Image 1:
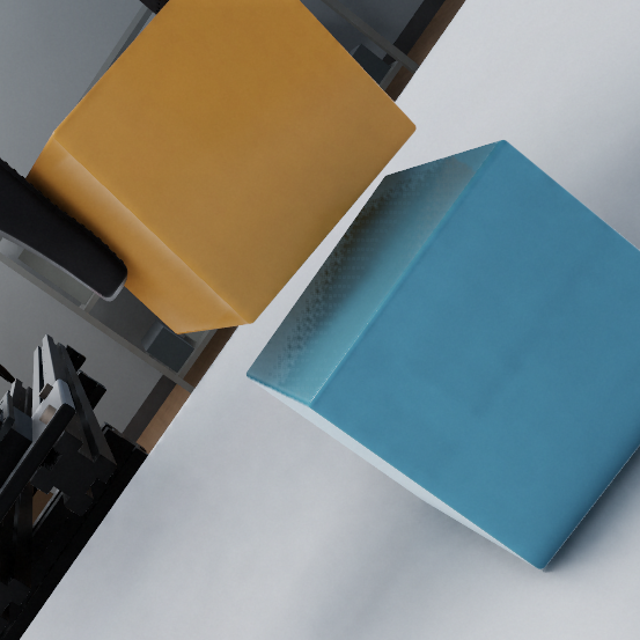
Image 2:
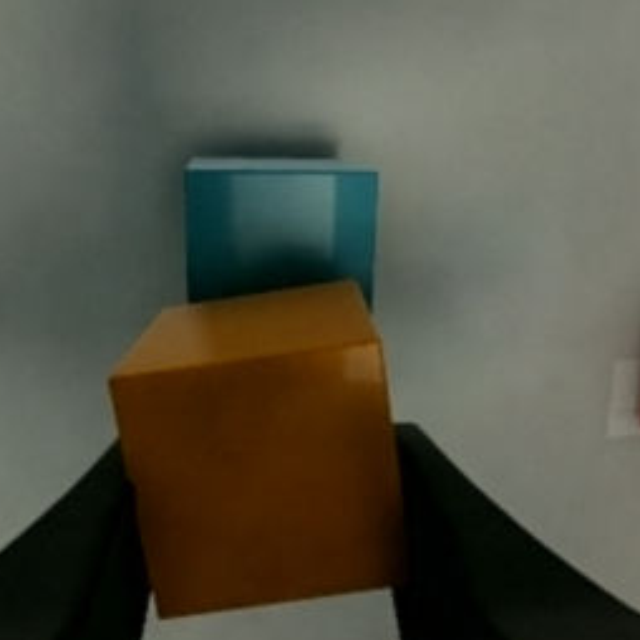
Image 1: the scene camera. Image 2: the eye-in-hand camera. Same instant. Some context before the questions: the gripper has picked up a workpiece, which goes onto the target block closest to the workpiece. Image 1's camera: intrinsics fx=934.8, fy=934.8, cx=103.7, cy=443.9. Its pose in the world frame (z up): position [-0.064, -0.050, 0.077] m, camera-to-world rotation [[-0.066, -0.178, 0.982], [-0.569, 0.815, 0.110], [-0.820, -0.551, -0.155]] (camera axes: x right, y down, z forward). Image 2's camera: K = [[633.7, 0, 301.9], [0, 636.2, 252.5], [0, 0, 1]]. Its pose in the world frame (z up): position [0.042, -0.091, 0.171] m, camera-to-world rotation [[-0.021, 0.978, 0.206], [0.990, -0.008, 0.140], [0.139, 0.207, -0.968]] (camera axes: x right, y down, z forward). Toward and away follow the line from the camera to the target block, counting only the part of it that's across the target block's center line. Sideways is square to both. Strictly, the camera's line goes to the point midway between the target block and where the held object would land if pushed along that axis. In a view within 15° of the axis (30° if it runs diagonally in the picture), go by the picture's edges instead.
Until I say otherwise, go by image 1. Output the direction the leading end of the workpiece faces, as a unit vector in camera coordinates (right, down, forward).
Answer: [0.74, 0.65, 0.20]

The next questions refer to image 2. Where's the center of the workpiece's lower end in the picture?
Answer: x=273, y=384

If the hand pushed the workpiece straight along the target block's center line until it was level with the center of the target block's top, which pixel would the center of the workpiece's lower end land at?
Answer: x=271, y=373

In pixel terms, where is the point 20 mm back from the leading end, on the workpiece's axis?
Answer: x=269, y=426

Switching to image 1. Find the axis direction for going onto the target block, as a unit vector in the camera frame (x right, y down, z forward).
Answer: [0.82, 0.55, 0.16]

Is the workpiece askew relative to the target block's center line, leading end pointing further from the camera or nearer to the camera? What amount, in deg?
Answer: 0.5° further

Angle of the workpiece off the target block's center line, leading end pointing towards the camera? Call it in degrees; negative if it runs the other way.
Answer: -0.5

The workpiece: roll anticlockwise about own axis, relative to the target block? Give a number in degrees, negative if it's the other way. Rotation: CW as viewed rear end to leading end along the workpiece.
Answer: 9.4

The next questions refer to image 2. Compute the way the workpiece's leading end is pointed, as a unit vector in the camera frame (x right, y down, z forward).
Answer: [-0.01, -0.17, 0.98]

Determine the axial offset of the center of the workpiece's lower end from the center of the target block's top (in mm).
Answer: 5.9

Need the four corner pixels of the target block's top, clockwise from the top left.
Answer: x=183, y=168, x=380, y=170, x=372, y=353, x=186, y=359

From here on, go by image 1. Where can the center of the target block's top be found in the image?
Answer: x=351, y=273

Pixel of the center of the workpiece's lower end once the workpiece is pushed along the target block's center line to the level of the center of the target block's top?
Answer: x=313, y=263

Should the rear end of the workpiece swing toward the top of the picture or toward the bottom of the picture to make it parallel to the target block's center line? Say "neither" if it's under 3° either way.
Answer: down

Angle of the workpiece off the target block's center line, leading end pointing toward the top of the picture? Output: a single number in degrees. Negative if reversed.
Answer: -7.7

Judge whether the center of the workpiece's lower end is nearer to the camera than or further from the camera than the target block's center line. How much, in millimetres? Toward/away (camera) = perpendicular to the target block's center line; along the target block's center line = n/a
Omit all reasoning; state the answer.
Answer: 24.1 mm further

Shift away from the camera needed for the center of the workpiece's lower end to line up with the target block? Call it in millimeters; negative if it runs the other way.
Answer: -24.1

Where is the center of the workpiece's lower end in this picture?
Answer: x=285, y=243

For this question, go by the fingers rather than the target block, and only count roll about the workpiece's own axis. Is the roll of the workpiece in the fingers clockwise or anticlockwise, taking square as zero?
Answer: anticlockwise

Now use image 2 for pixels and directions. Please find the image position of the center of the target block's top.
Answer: x=282, y=266

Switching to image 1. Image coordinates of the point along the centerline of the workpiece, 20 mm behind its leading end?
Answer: x=201, y=159

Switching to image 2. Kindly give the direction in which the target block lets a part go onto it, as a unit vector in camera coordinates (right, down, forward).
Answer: [-0.14, -0.21, 0.97]

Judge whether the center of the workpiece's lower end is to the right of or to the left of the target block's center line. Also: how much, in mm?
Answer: 9.4 mm left

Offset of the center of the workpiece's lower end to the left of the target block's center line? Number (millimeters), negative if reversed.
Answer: 9.4
